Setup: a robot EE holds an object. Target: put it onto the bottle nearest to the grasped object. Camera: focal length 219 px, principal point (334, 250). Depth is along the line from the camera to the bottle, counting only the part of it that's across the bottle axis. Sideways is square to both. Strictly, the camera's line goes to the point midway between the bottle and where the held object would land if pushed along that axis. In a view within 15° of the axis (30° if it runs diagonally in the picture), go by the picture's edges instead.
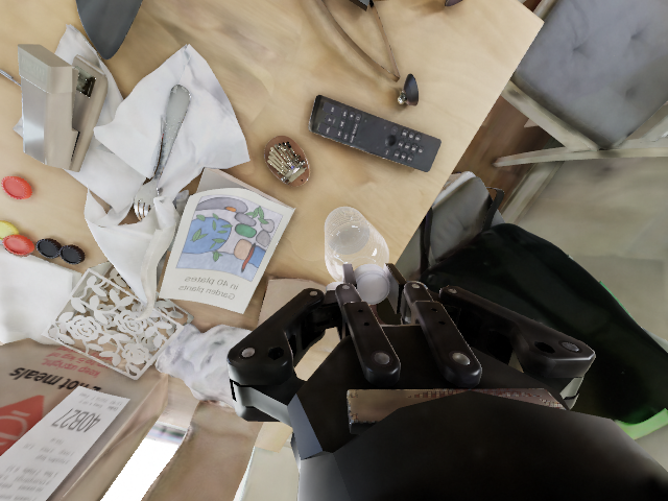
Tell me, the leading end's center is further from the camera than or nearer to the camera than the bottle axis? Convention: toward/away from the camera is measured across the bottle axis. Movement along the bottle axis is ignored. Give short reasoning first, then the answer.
Leading end at (368, 281), bottle at (362, 272)
Gap along the axis ≈ 14.2 mm
Pushed straight on, it lands at (365, 273)
Its miss has a component of 1.8 px further from the camera
Scale that way ≈ 1.12 px/mm
Offset = 1.8 / 1.12 = 1.6 mm
Final answer: Further

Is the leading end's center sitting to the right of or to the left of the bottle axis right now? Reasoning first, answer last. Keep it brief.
Leading end at (368, 281), bottle at (362, 272)
Gap along the axis ≈ 14.2 mm
Pushed straight on, it lands at (365, 273)
Its miss has a component of 1.9 px to the right
Scale that way ≈ 1.24 px/mm
Offset = 1.9 / 1.24 = 1.5 mm
Final answer: Right

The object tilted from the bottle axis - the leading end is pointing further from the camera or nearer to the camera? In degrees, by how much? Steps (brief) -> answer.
Leading end at (368, 281)
10 mm back along its center line: (370, 287)
If it were straight, that would be at (371, 287)
The difference has a component of 0.2 px nearer to the camera
At about 1.25 px/mm, that's 0.2 / 1.25 = 0.2 mm
Its back end leans asin(0.2 / 10) = 1° that way, so its leading end points further from the camera
Final answer: Further, 1 degree

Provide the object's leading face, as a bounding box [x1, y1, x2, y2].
[349, 263, 387, 297]

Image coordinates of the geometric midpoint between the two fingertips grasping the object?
(366, 274)
